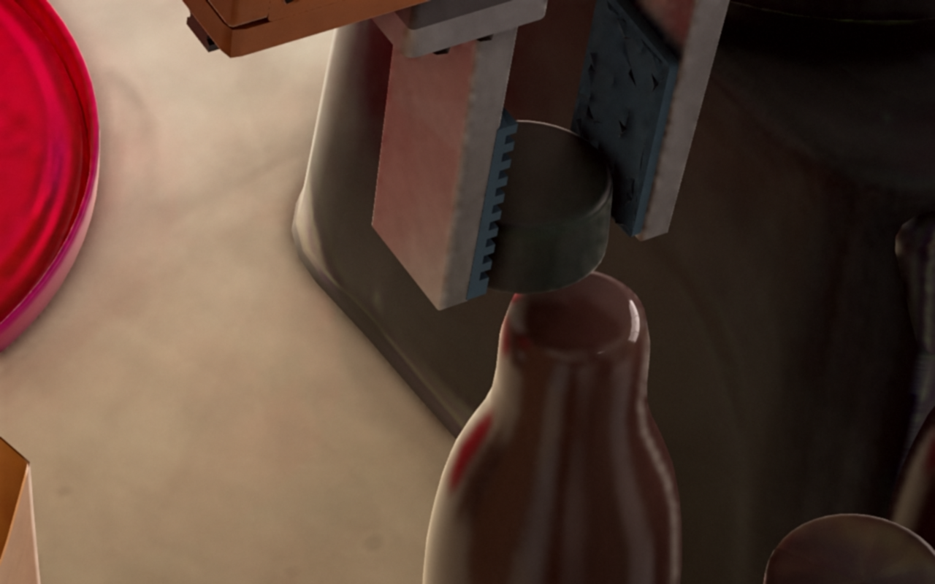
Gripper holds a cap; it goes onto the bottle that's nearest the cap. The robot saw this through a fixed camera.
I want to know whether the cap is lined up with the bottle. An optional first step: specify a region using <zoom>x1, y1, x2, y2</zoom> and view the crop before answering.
<zoom>320, 0, 740, 420</zoom>
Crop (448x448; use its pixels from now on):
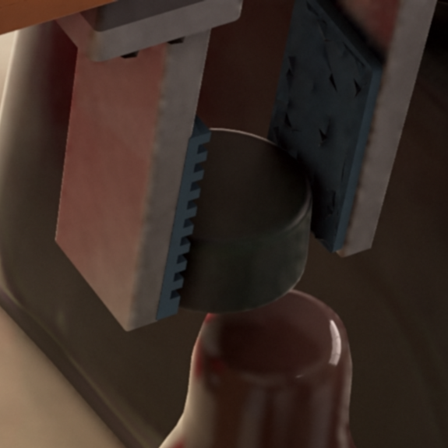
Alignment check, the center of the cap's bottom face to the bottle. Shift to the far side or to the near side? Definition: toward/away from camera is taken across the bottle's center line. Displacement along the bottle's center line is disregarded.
near side
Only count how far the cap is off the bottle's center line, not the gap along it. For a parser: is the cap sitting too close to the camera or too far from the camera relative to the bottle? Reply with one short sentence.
It is too far from the camera.
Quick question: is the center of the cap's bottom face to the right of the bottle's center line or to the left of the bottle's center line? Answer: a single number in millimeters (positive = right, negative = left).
-12
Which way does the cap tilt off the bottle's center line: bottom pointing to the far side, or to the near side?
near side
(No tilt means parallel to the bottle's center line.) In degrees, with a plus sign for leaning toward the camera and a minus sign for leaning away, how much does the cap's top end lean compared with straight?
-5°
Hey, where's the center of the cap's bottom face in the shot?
(211, 254)
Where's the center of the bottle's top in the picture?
(275, 329)
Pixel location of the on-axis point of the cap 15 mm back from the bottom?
(216, 184)
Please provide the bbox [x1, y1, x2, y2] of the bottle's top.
[212, 284, 338, 375]
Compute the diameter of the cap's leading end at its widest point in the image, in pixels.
190 px
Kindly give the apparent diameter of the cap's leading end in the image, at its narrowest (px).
120 px
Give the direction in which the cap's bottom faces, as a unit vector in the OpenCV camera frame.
[-0.05, 0.76, 0.65]
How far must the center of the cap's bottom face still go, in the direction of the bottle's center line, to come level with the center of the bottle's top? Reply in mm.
14 mm
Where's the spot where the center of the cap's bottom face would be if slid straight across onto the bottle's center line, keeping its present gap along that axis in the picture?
(281, 272)
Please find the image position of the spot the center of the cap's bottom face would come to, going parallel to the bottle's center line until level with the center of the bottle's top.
(207, 311)
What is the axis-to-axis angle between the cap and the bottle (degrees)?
5 degrees
